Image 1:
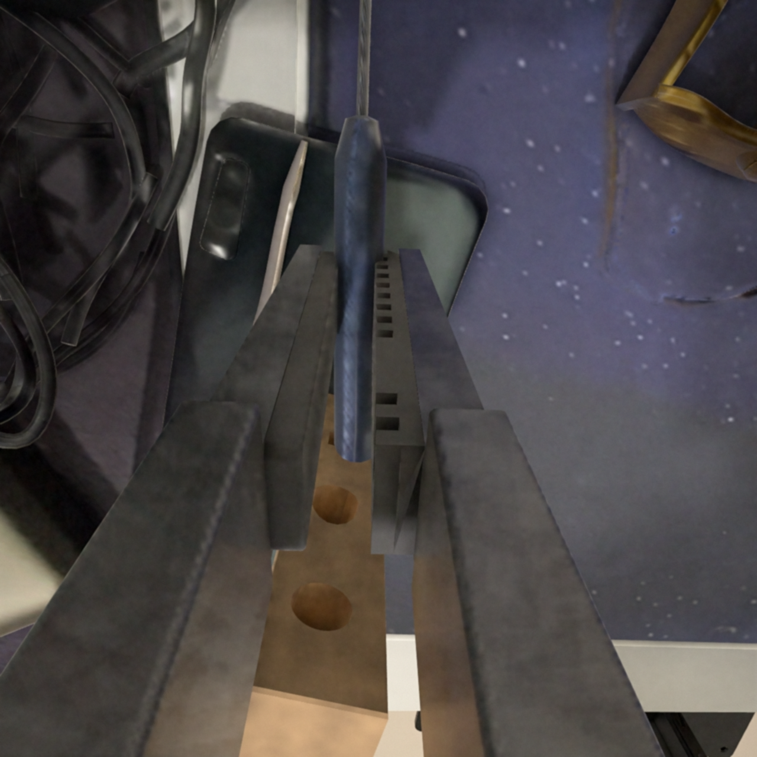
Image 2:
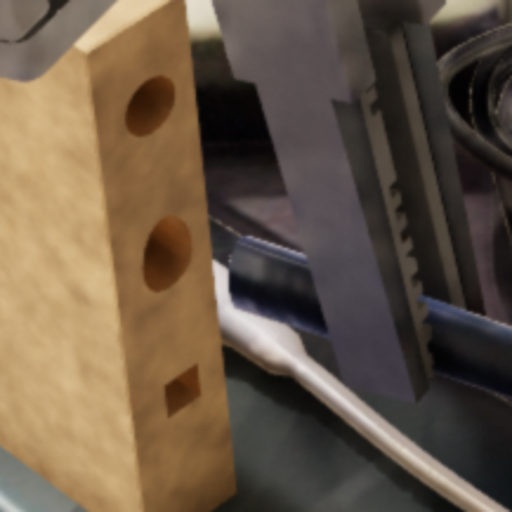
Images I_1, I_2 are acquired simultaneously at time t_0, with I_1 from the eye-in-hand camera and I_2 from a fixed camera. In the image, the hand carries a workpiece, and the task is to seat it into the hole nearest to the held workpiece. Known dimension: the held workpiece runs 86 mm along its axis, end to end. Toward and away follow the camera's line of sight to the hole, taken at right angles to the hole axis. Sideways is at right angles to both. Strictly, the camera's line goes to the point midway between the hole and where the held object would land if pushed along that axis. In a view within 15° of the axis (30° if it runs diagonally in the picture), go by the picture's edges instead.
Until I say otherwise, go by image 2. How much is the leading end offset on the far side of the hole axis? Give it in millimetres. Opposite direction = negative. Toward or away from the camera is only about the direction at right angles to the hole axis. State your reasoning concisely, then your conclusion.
Image 2: leading end at (239, 270), hole at (167, 252)
Image 1: leading end at (357, 448), hole at (334, 503)
Let g be the gap along the axis, d the offset away from image 2's camera, and s the offset downward in image 2
s ≈ -3.8 mm
In image 2 it looks 10.3 mm out along the axis: 0.81 g + 0.59 d = 10.3
In image 1 it looks 1.0 mm across the axis (right is positive): -0.65 d + 0.76 s = 1.0
Solving: g = 17.1 mm, d = -6.0 mm
Final answer: -6.0

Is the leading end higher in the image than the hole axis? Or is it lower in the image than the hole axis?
Higher

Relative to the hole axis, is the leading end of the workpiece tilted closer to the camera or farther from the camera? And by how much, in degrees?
7° closer

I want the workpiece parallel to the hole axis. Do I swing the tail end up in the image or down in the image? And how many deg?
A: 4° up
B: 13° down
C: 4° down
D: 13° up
B

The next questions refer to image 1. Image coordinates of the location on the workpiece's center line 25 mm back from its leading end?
(359, 314)

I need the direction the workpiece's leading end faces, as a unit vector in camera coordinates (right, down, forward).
[-0.03, 0.93, 0.37]

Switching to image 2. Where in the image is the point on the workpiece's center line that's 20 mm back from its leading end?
(356, 309)

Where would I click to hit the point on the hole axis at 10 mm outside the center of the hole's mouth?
(212, 282)

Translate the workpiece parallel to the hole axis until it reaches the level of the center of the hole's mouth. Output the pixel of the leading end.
(161, 218)

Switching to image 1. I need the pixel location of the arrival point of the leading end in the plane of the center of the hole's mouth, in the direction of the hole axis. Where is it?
(333, 524)
